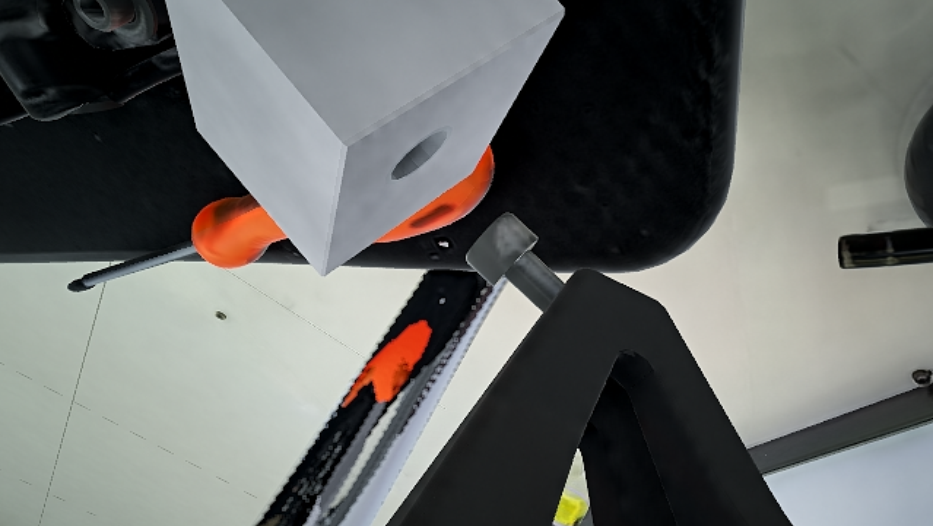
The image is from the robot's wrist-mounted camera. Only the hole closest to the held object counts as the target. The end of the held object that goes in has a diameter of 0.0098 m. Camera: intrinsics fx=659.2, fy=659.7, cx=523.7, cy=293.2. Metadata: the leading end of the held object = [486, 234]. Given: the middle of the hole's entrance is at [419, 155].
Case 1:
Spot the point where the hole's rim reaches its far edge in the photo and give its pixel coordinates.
[425, 162]

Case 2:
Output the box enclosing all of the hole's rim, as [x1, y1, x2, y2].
[391, 130, 446, 179]

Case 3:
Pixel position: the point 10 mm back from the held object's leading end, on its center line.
[536, 281]

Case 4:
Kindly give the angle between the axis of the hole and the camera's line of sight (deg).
75

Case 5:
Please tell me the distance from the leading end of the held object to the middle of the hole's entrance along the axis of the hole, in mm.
14.4

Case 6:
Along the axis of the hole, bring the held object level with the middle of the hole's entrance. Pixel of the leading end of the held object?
[422, 159]

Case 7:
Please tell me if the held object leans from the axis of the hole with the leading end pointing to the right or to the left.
Left

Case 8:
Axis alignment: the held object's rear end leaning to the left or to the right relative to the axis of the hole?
Right
